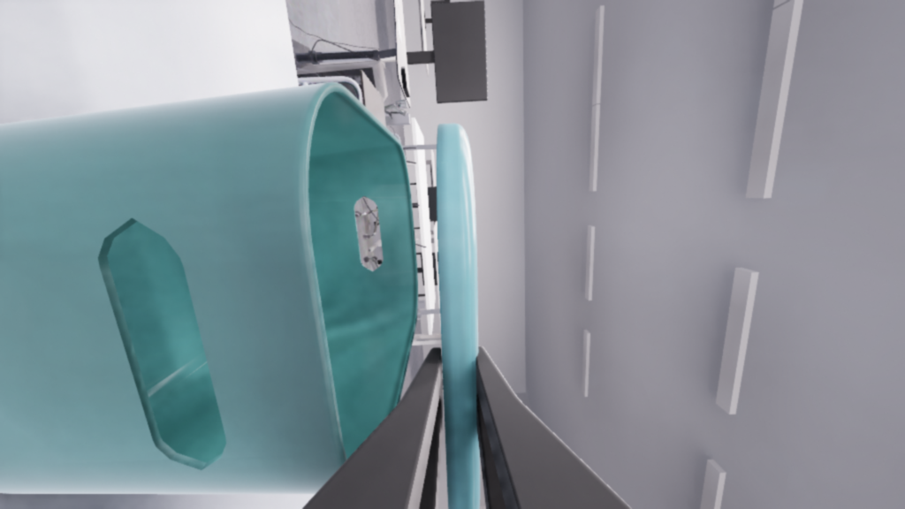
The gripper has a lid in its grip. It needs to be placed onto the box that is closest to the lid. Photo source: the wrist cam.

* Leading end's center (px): (448, 278)
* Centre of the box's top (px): (395, 256)
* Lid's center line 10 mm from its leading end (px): (462, 278)
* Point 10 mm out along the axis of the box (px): (410, 255)
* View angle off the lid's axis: 89°
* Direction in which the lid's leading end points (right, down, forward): [-1.00, 0.03, 0.00]
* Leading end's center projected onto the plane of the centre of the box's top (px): (399, 281)
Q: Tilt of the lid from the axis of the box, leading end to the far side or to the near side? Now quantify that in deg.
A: Far side, 1°
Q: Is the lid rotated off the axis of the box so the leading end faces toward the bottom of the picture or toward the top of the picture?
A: Up
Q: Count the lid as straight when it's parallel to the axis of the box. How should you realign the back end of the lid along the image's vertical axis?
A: Tilt it up
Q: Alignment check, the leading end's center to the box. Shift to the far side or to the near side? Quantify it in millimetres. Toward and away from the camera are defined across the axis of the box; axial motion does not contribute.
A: Can't tell exactly from this view: somewhere between 13.0 mm to the near side and 3.0 mm to the far side. I'd look again from closer, or from another side.
